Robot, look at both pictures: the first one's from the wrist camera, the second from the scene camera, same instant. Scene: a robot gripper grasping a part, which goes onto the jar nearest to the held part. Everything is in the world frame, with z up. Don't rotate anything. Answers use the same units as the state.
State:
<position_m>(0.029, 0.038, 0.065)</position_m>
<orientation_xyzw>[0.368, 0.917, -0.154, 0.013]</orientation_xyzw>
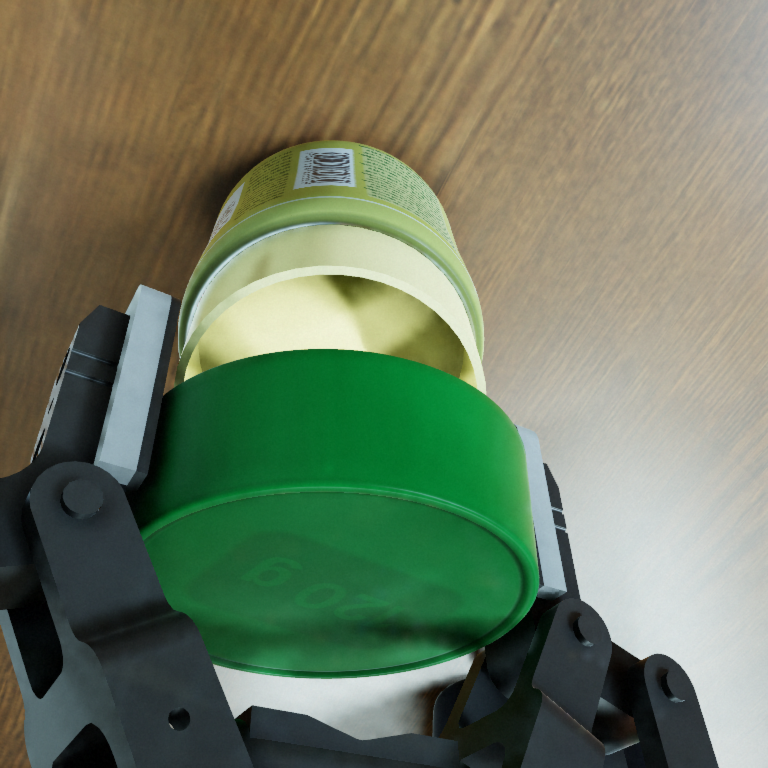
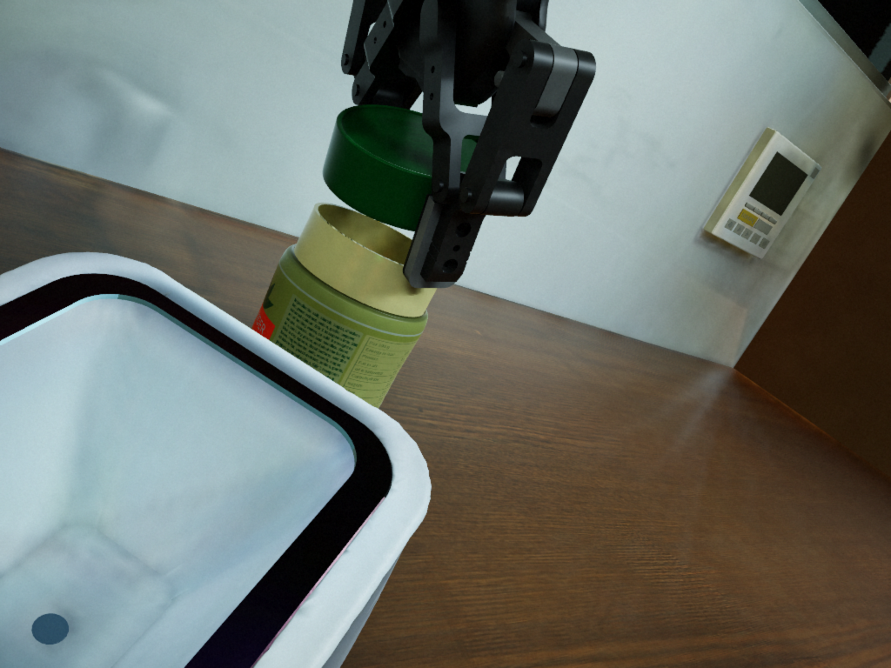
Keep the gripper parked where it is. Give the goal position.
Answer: (0.029, 0.038, 0.065)
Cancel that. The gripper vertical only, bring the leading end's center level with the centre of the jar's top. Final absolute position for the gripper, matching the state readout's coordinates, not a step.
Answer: (0.029, 0.038, 0.043)
